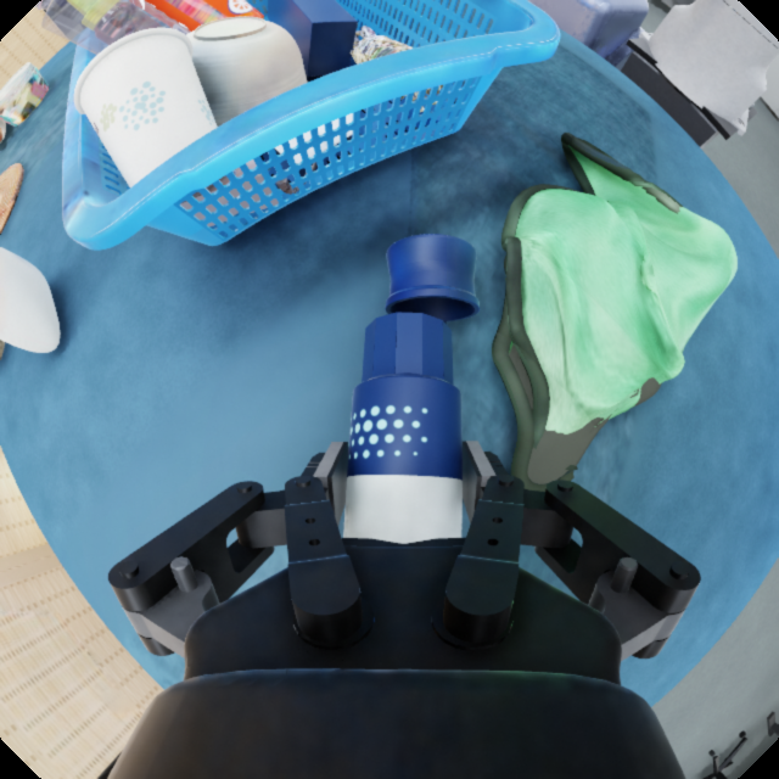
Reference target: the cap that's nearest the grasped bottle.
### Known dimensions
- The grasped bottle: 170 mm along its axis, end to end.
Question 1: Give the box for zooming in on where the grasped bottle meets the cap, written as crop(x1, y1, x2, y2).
crop(210, 210, 650, 650)
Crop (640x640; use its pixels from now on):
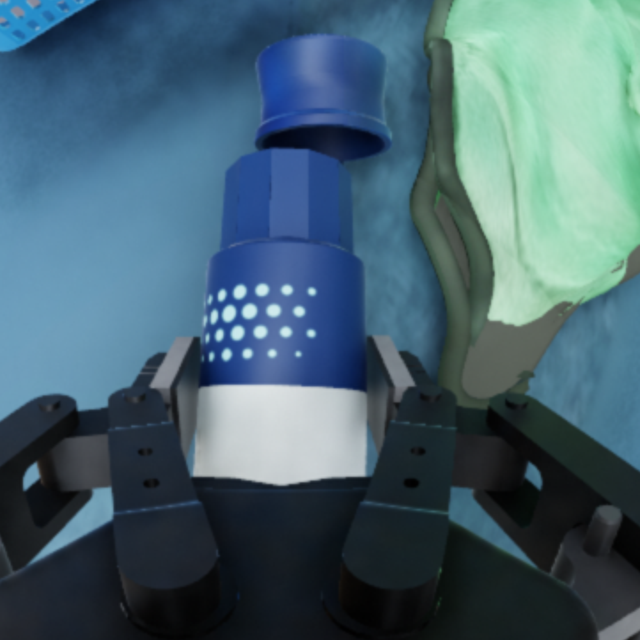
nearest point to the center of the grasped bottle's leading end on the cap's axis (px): x=323, y=184
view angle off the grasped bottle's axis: 62 degrees
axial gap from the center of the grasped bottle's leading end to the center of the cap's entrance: 13.6 mm
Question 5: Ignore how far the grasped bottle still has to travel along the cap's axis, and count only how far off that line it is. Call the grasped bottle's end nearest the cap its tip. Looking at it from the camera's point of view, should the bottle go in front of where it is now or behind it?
behind
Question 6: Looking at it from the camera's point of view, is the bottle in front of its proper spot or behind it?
front
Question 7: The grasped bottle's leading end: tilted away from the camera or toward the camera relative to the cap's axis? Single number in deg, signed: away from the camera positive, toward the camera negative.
15
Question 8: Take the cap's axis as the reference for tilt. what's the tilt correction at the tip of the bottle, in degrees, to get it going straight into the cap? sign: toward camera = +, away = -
+15°
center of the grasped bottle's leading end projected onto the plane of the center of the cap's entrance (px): x=288, y=140
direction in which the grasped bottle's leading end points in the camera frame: [0.04, -0.94, 0.33]
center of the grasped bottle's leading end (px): x=288, y=179
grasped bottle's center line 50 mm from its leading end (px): x=284, y=329
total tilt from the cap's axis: 15 degrees
